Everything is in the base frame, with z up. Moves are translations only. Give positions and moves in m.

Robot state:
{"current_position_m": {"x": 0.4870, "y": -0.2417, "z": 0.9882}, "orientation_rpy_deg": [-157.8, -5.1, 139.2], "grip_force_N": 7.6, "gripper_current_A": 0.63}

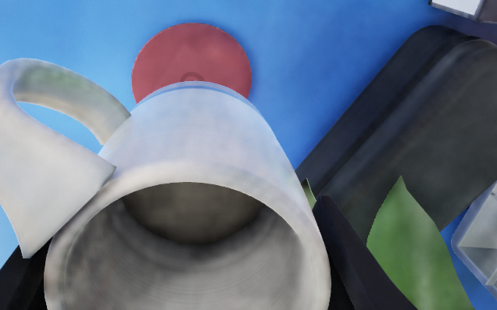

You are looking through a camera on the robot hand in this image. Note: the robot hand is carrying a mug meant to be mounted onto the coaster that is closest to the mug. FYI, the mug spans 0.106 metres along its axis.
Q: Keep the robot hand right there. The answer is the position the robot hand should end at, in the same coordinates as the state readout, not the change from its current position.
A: {"x": 0.4870, "y": -0.2417, "z": 0.9882}
